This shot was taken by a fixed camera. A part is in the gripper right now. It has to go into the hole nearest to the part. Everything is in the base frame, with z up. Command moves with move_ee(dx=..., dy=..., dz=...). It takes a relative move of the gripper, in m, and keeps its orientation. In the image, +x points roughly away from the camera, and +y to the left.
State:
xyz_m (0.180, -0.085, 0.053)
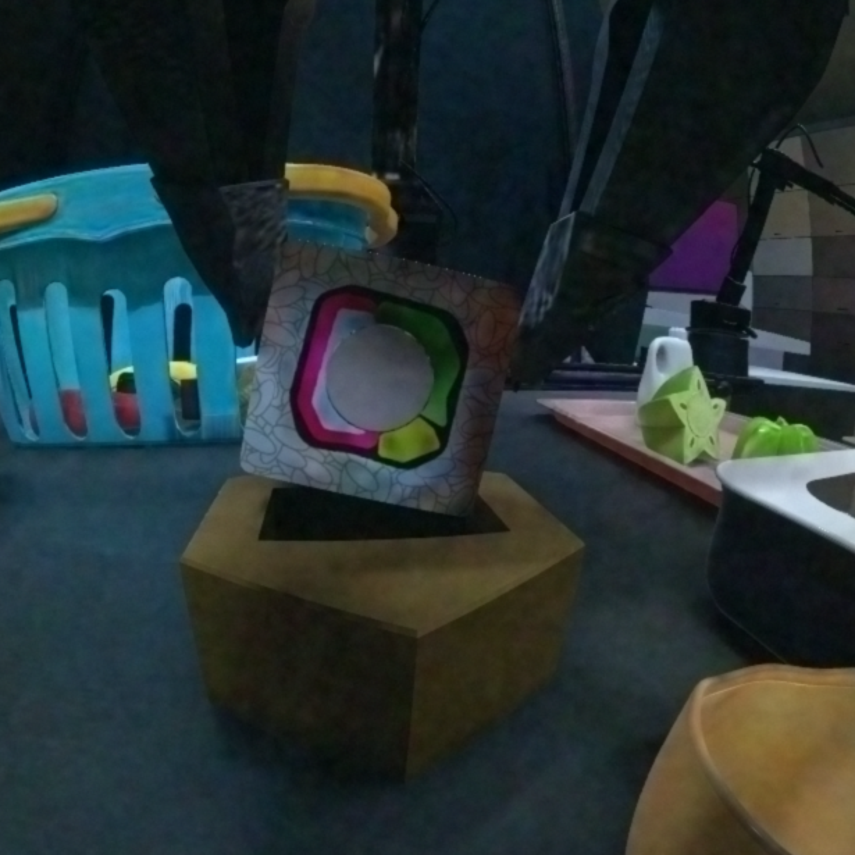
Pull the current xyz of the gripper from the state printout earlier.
(0.180, -0.085, 0.053)
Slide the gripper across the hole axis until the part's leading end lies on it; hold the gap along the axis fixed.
move_ee(dx=-0.004, dy=-0.004, dz=0.000)
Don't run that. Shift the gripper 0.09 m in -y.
move_ee(dx=0.000, dy=-0.090, dz=0.000)
